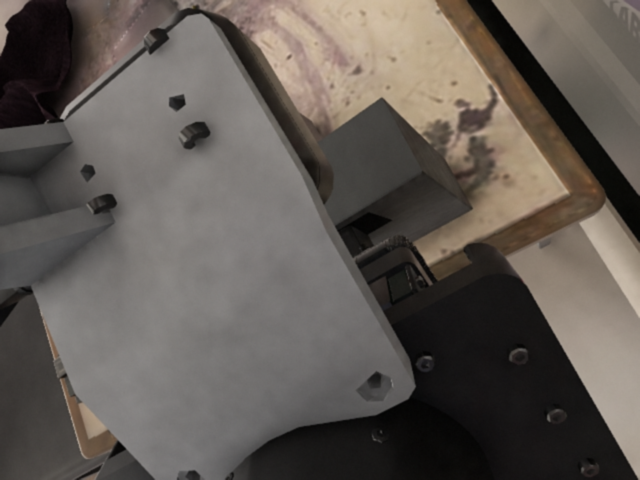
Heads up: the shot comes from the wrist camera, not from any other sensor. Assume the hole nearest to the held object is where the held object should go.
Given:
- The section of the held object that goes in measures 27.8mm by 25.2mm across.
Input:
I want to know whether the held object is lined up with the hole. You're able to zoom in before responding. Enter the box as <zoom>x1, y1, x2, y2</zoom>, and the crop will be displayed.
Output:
<zoom>220, 110, 440, 330</zoom>
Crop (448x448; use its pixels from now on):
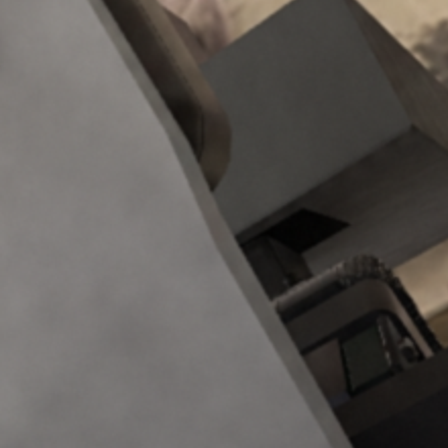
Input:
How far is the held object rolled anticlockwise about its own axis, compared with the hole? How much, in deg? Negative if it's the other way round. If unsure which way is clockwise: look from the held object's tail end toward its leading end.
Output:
-8
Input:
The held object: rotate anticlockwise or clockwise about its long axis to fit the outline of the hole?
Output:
Anticlockwise
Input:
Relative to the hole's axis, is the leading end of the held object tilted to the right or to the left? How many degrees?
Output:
0 deg
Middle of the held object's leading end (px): [232, 272]
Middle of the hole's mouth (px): [275, 248]
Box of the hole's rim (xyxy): [191, 207, 352, 282]
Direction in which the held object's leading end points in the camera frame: [-0.40, -0.87, 0.27]
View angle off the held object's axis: 75 deg
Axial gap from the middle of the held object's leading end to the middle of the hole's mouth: 0.01 cm
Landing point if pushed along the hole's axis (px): [232, 272]
